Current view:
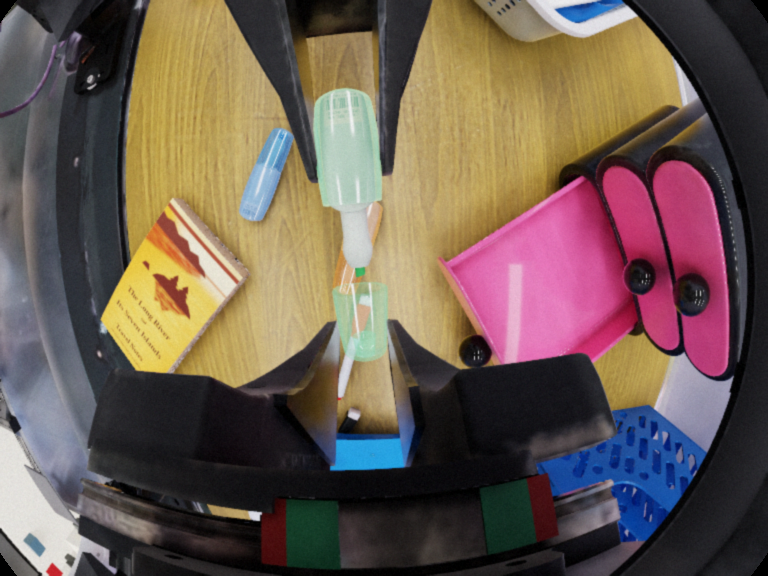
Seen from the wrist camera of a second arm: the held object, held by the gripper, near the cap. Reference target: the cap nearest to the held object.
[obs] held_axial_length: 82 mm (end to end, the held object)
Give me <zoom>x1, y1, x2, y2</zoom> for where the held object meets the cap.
<zoom>300, 180, 440, 320</zoom>
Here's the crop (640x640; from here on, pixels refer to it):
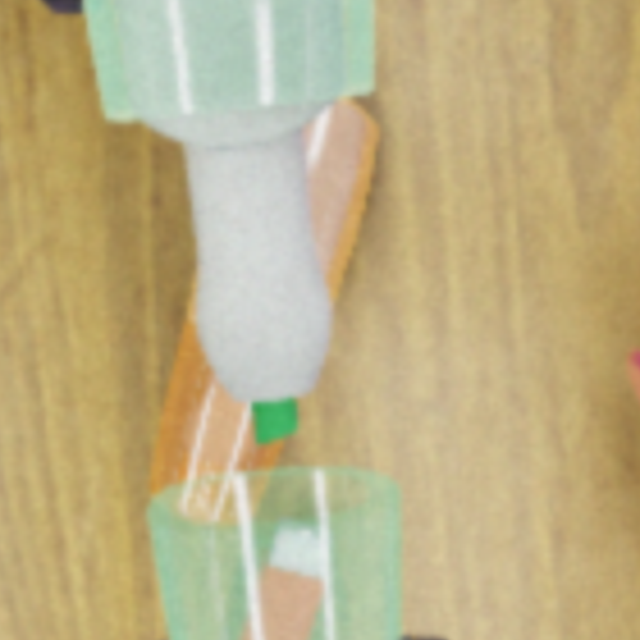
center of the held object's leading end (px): (277, 444)
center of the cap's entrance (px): (273, 497)
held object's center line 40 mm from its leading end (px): (233, 33)
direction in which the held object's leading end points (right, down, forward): [0.08, 0.93, 0.35]
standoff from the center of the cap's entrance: 4.8 mm
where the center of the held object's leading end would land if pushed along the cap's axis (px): (281, 488)
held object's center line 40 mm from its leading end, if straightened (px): (246, 34)
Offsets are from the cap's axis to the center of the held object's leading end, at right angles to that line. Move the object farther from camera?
No
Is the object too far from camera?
Yes
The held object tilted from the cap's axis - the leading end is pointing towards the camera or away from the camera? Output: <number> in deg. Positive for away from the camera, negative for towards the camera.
-4
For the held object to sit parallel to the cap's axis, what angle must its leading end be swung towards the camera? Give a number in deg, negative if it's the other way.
-4
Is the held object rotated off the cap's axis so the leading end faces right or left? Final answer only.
right
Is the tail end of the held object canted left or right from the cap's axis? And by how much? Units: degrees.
left, 2 deg
